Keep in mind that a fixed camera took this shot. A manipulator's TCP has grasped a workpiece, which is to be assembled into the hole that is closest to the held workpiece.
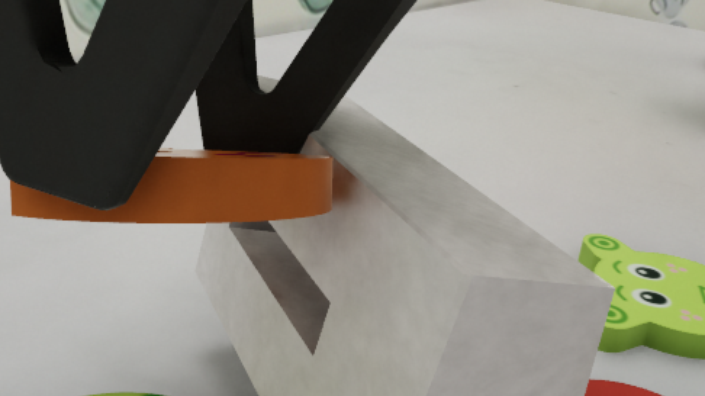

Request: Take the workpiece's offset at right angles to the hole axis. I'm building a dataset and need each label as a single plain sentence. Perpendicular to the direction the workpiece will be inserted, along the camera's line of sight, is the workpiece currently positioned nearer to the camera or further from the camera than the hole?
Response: It is positioned nearer to the camera.

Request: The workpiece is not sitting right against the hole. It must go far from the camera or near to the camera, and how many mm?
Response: Far from the camera, by 20.8 mm.

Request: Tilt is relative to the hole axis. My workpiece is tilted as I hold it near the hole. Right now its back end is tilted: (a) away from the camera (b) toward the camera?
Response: a

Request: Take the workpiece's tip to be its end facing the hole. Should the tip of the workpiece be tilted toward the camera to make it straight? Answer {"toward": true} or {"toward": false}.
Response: {"toward": false}

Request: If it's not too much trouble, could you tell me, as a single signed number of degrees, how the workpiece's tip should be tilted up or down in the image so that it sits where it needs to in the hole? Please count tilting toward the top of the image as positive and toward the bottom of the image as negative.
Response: -7°

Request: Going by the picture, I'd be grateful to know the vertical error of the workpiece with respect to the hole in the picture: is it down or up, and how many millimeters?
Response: Up, 14.7 mm
